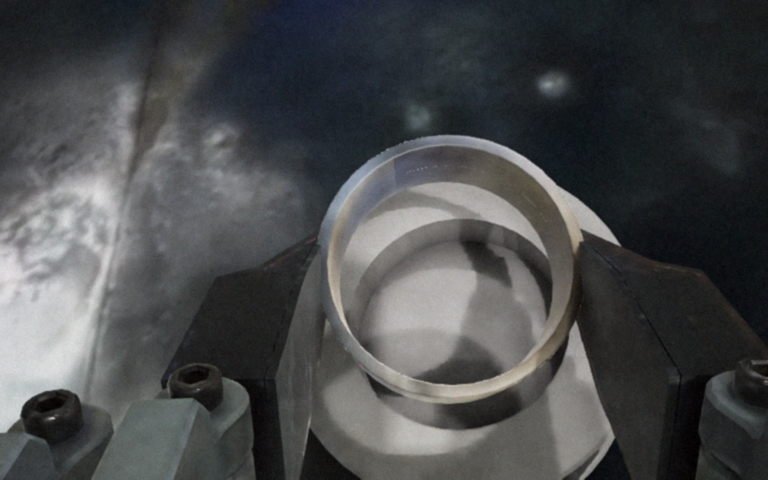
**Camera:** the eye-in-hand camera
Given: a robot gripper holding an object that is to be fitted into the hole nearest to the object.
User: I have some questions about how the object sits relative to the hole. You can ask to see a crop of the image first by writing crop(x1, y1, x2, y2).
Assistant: crop(280, 100, 660, 480)
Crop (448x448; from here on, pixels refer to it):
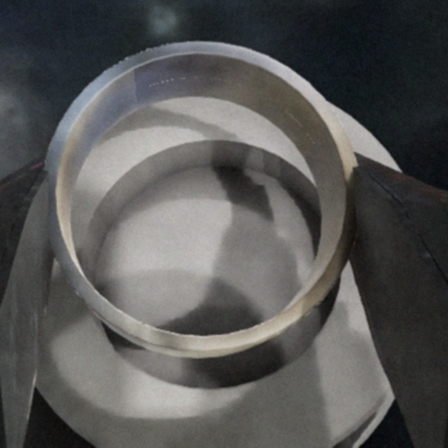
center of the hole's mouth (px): [208, 256]
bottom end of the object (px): [194, 216]
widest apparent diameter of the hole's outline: 261 px
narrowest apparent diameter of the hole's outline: 247 px
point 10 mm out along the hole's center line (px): [201, 237]
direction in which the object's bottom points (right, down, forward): [0.04, 0.25, 0.97]

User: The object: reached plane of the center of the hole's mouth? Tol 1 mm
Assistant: no
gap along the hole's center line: 18.3 mm
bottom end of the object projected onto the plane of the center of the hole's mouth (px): [207, 254]
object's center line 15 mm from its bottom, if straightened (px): [182, 177]

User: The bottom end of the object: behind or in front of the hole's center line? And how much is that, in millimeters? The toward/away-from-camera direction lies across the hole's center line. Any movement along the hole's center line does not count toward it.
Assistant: behind, 0.5 mm

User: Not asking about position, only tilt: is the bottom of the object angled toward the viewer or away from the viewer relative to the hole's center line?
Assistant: away

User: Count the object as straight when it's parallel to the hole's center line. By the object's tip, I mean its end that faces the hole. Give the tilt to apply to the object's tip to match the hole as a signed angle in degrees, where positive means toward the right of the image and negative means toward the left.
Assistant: +5°

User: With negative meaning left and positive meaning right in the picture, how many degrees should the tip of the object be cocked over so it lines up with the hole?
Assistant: 5°
